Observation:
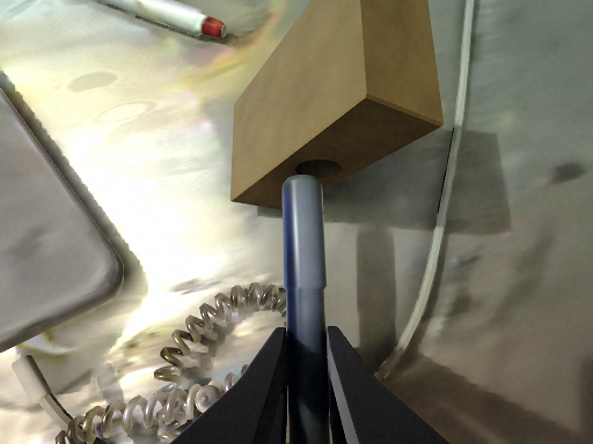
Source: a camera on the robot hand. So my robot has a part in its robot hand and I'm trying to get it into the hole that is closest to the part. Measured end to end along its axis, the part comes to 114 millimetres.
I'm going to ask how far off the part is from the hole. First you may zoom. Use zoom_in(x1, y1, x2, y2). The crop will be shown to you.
zoom_in(200, 110, 400, 310)
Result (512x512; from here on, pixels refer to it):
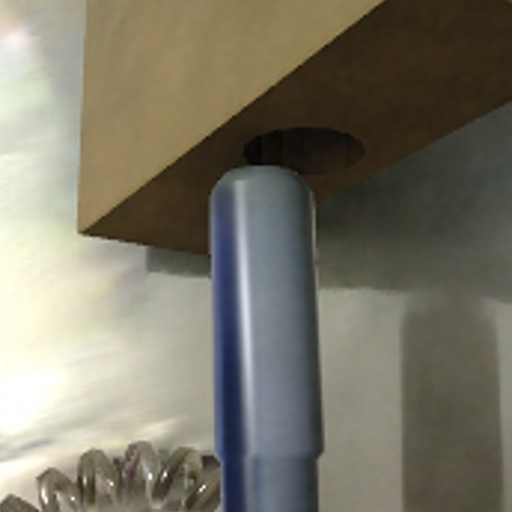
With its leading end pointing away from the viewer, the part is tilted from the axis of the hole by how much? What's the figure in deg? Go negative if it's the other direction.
-4
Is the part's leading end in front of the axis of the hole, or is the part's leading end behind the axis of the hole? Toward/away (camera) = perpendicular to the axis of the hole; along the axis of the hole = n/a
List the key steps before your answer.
Leading end at (261, 177), hole at (304, 152)
Gap along the axis ≈ 2.5 mm
Pushed straight in, it lands at (261, 159)
Its miss has a component of 5.0 px away from the viewer
Scale that way ≈ 3.17 px/mm
Offset = 5.0 / 3.17 = 1.6 mm
So: Behind
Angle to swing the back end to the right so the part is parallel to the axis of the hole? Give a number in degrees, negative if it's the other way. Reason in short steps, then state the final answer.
Leading end at (261, 177)
30 mm back along its center line: (268, 415)
If it were straight, that would be at (264, 413)
The difference has a component of 3.6 px to the right
At about 8.42 px/mm, that's 3.6 / 8.42 = 0.4 mm
Its back end leans asin(0.4 / 30) = 1° that way, so its leading end points to the left
So: -1
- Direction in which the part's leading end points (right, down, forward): [-0.03, -0.98, 0.20]
